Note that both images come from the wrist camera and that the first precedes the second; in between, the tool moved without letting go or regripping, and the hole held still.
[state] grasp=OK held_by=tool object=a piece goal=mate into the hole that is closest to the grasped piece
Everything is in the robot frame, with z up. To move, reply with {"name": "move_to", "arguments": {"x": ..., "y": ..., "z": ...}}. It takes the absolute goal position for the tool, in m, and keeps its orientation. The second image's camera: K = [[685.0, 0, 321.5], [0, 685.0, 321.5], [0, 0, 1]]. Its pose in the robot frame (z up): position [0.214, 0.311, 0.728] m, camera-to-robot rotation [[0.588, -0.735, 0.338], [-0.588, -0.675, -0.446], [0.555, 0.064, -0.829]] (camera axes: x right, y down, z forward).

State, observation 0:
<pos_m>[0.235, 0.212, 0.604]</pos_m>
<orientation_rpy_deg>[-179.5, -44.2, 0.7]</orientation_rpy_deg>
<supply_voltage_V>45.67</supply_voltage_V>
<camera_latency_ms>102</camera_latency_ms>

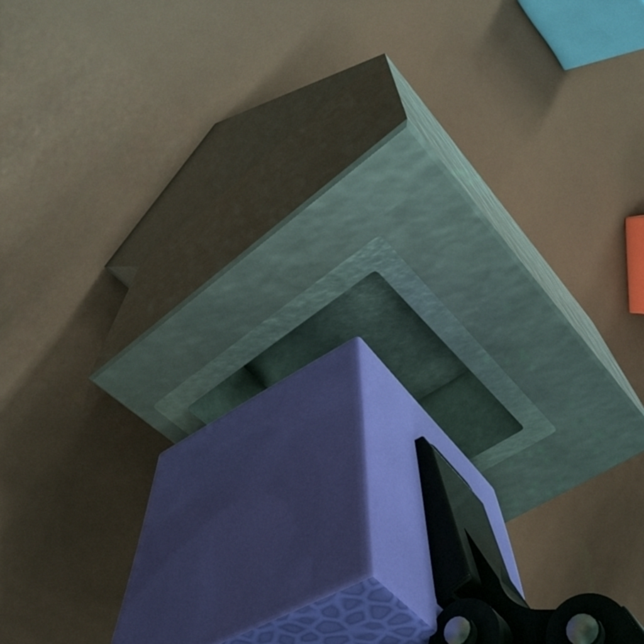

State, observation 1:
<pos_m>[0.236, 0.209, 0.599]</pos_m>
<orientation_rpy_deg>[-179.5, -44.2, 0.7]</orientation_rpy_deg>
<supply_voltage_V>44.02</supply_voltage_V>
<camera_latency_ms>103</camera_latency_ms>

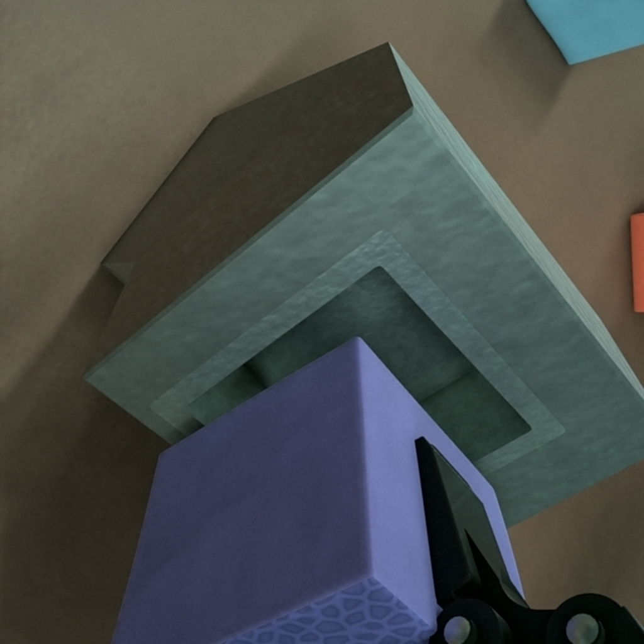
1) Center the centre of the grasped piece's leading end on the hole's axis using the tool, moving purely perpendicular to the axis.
{"name": "move_to", "arguments": {"x": 0.245, "y": 0.214, "z": 0.608}}
